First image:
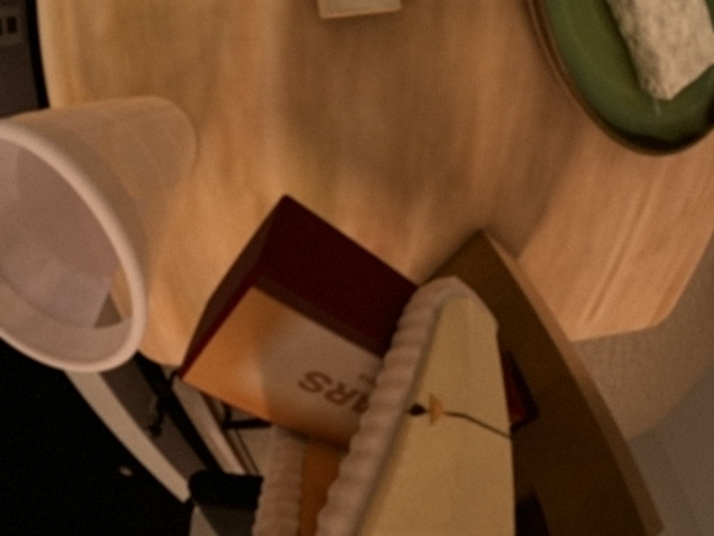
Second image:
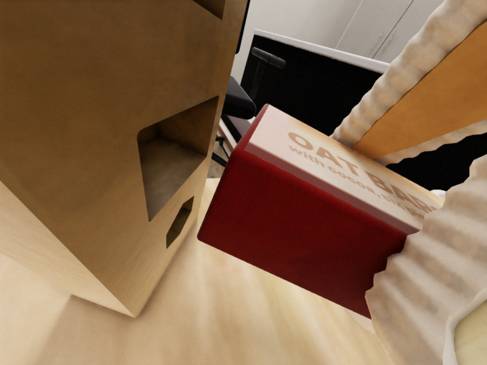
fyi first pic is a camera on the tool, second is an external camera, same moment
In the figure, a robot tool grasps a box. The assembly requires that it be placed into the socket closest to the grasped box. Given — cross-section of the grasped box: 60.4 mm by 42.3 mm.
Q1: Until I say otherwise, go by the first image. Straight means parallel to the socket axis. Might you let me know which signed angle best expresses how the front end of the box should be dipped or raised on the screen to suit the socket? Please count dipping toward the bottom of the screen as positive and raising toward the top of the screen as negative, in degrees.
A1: -3.4°

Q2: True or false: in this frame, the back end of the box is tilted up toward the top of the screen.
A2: True

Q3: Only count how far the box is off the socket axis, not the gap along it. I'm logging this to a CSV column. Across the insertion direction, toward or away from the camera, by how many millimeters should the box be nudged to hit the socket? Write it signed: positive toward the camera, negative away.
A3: -8.5

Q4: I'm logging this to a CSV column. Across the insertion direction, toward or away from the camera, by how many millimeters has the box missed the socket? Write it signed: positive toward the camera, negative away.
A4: 8.5

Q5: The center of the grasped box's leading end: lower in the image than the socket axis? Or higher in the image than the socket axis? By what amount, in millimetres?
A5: 2.6 mm lower

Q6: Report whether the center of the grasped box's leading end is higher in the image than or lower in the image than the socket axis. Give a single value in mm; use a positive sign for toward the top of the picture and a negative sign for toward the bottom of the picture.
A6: -2.6

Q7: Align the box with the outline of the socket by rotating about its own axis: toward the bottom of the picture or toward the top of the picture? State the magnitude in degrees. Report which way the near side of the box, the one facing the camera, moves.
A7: 0.8° up

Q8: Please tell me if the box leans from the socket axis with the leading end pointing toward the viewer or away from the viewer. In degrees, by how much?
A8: 2.0° toward

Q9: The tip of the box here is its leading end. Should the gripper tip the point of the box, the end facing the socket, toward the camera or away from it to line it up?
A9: Away from it
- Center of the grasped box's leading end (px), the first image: [461, 410]
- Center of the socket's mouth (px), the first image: [478, 411]
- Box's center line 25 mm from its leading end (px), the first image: [426, 394]
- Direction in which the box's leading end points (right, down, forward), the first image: [0.77, 0.51, 0.38]
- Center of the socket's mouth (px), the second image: [188, 150]
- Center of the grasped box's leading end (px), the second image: [235, 160]
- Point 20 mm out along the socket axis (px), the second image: [226, 166]
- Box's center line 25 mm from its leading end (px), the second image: [284, 185]
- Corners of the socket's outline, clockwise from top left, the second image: [135, 131], [219, 94], [206, 156], [148, 223]
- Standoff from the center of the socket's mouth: 23.7 mm
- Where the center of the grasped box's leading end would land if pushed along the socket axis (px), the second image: [186, 139]
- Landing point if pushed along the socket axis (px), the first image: [488, 420]

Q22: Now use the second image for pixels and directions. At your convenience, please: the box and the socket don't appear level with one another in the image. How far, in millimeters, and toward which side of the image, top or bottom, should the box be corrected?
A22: Toward the bottom, 4.3 mm
